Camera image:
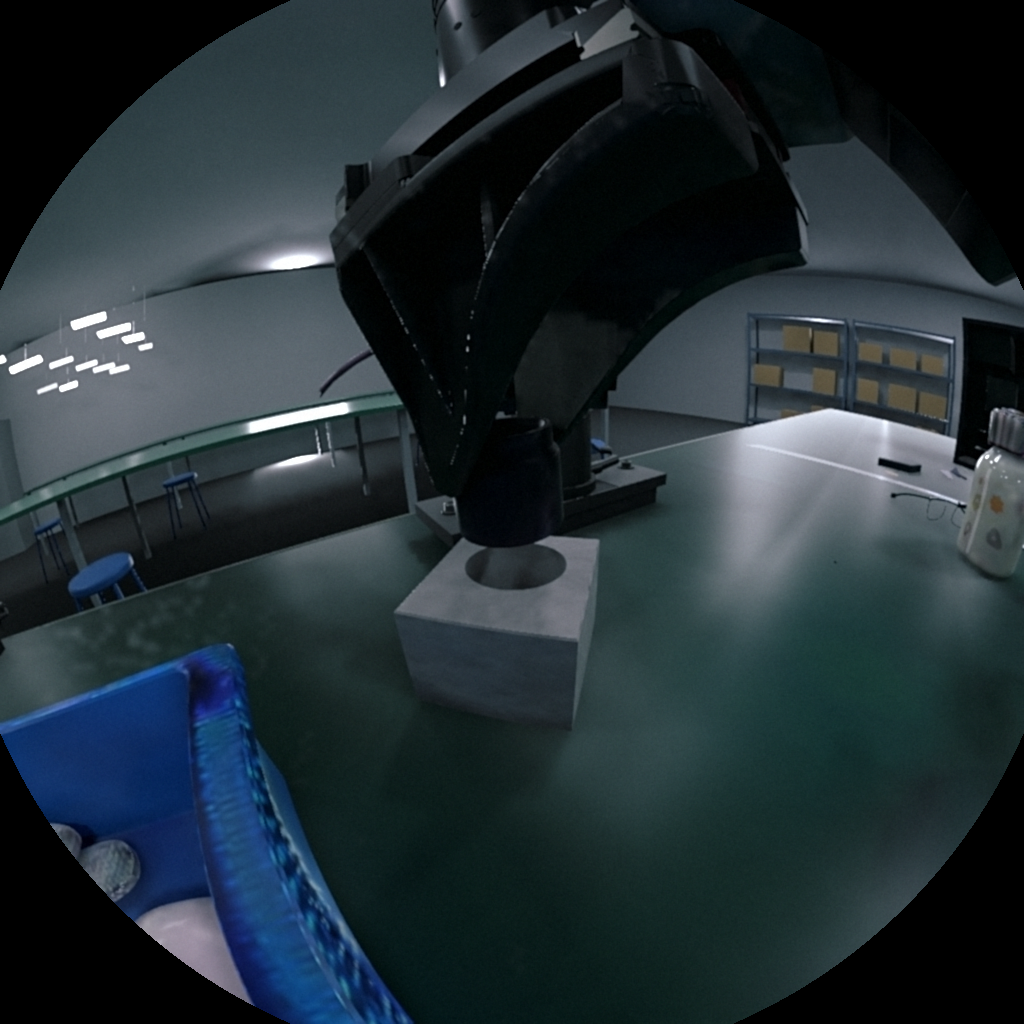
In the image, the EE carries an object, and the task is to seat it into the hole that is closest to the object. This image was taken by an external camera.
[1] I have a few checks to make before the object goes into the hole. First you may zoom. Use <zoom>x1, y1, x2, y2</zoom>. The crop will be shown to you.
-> <zoom>340, 360, 640, 660</zoom>
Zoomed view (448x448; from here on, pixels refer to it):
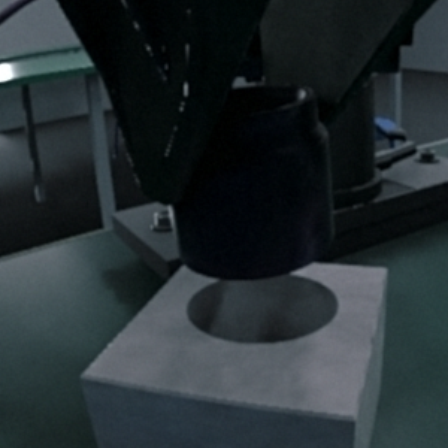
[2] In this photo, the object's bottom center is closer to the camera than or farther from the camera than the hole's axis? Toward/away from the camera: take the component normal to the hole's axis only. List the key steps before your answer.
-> Bottom at (255, 244), hole at (262, 304)
Gap along the axis ≈ 19.6 mm
Pushed straight in, it lands at (259, 314)
Its miss has a component of 9.6 px closer to the camera
Scale that way ≈ 1.86 px/mm
Offset = 9.6 / 1.86 = 5.2 mm
So: closer
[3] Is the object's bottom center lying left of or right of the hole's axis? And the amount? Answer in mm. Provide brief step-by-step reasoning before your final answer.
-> Bottom at (255, 244), hole at (262, 304)
Gap along the axis ≈ 19.6 mm
Pushed straight in, it lands at (259, 314)
Its miss has a component of 2.8 px left
Scale that way ≈ 3.81 px/mm
Offset = 2.8 / 3.81 = 0.7 mm
So: 0.7 mm left
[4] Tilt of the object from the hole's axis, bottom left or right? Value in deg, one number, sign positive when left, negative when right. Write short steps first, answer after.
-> Bottom at (255, 244)
30 mm back along its center line: (239, 125)
If it were straight, that would be at (248, 123)
The difference has a component of 9.7 px left
At about 4.42 px/mm, that's 9.7 / 4.42 = 2.2 mm
Its top leans asin(2.2 / 30) = 4° that way, so its bottom points right
So: -4
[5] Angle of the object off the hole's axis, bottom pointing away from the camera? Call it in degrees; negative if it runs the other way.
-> 4
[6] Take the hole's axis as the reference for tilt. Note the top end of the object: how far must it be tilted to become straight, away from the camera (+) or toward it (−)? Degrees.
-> 4°
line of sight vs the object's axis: 63°
